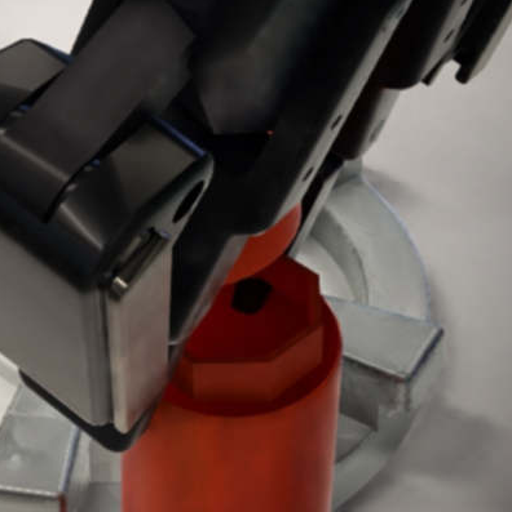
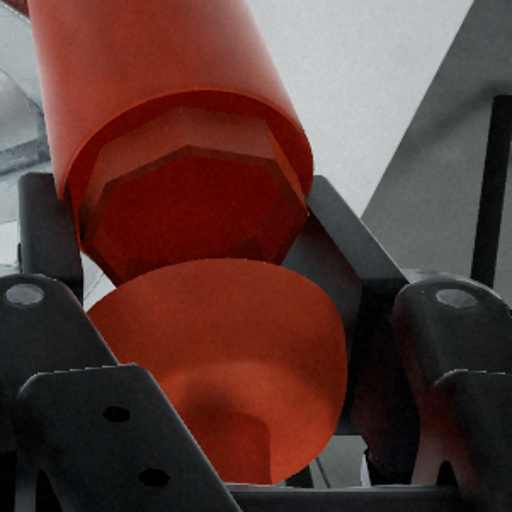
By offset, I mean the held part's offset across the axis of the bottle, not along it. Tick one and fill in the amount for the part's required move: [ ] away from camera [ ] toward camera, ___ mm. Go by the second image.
Toward camera, 8.0 mm
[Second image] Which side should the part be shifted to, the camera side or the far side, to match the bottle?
The camera side, 8.0 mm.
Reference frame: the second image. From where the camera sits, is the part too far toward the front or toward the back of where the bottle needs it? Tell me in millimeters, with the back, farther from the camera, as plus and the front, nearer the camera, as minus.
+8.0 mm
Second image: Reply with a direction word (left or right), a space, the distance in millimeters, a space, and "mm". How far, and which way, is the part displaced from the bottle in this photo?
left 2.0 mm
